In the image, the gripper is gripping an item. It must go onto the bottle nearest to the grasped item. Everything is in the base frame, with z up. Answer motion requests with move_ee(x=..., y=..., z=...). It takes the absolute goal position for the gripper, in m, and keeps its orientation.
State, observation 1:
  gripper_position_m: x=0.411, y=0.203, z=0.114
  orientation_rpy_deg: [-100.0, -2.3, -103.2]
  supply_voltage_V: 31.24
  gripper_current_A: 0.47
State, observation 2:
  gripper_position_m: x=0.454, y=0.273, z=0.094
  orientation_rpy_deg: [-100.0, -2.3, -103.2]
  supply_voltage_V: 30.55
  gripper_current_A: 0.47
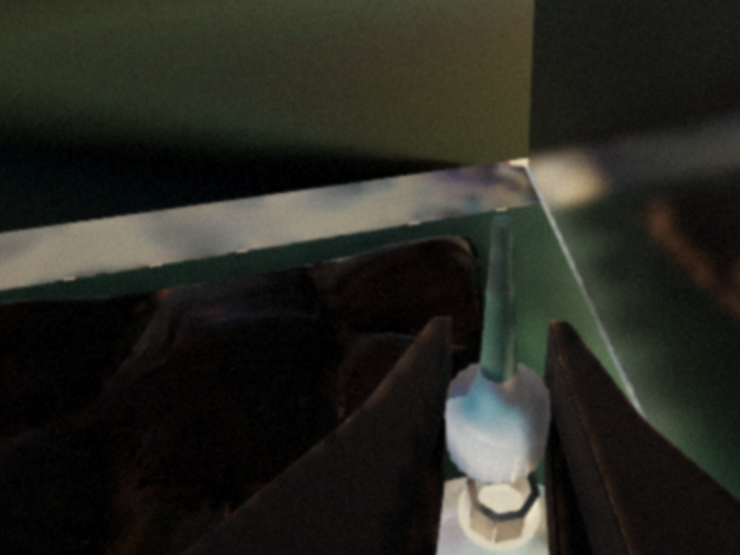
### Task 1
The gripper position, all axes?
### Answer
x=0.454, y=0.273, z=0.094
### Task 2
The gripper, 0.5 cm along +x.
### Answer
move_ee(x=0.459, y=0.273, z=0.094)
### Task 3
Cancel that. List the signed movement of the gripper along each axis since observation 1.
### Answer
x=0.043, y=0.070, z=-0.020
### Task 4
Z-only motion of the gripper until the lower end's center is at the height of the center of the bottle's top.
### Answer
move_ee(x=0.454, y=0.273, z=0.082)
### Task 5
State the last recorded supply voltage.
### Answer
30.55 V
